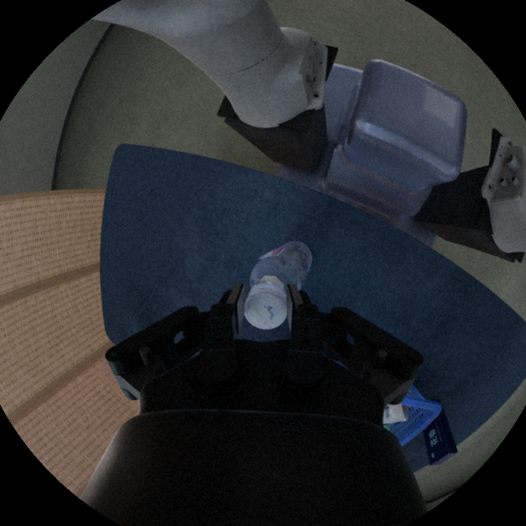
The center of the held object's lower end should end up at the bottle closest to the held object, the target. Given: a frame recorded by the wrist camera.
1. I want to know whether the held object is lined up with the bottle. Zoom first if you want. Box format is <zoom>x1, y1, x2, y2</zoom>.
<zoom>210, 250, 310, 350</zoom>
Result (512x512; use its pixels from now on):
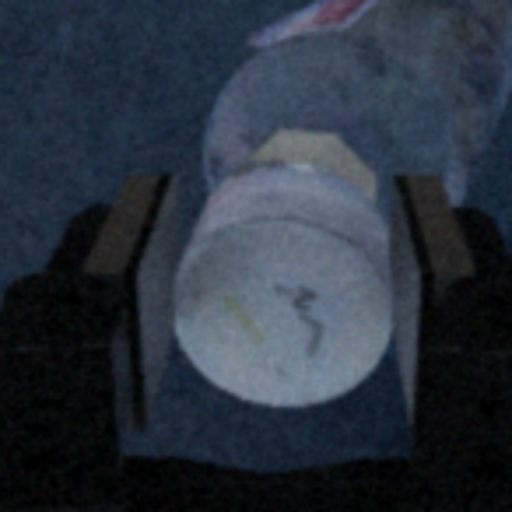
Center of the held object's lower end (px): [293, 253]
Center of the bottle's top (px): [277, 233]
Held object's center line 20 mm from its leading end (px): [281, 314]
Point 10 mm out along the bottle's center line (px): [258, 256]
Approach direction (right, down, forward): [0.31, -0.23, 0.92]
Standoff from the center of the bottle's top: 6 mm
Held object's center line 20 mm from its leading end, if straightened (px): [253, 304]
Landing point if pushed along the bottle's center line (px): [302, 240]

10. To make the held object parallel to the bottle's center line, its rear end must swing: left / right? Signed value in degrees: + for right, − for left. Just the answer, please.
-12

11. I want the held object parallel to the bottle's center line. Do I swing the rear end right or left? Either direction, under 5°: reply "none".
Left
